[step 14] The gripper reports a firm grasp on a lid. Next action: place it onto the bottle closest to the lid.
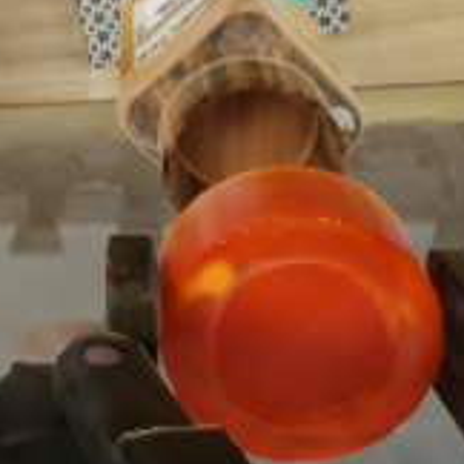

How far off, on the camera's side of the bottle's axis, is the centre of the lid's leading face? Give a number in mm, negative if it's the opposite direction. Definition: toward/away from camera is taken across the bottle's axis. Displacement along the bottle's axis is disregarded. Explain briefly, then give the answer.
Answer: Leading end at [284, 286], bottle at [254, 167]
Gap along the axis ≈ 34.1 mm
Pushed straight on, it lands at [258, 188]
Its miss has a component of 20.9 px further from the camera
Scale that way ≈ 4.55 px/mm
Offset = 20.9 / 4.55 = 4.6 mm
=> -4.6
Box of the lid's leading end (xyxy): [152, 164, 418, 401]
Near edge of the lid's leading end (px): [253, 168]
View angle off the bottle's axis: 28°
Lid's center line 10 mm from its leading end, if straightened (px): [294, 323]
